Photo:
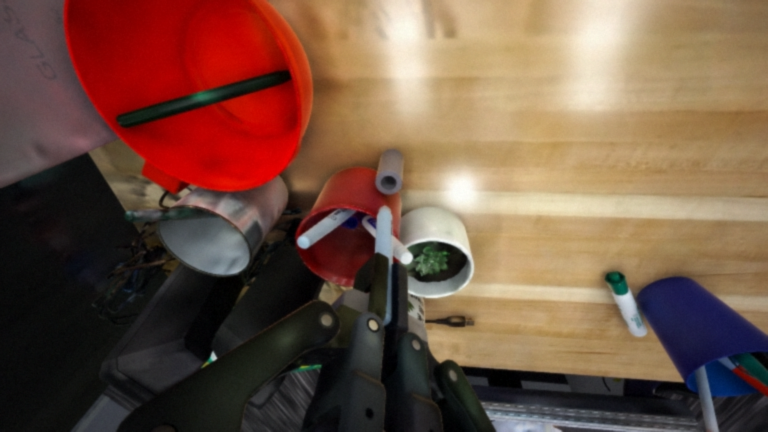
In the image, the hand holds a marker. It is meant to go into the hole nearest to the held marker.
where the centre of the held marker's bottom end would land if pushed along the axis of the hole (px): (388, 183)
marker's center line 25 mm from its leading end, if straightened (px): (381, 226)

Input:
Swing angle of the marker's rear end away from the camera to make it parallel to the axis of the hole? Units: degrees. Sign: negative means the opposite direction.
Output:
3
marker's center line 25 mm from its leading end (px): (384, 225)
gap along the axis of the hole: 35.1 mm
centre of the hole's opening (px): (388, 182)
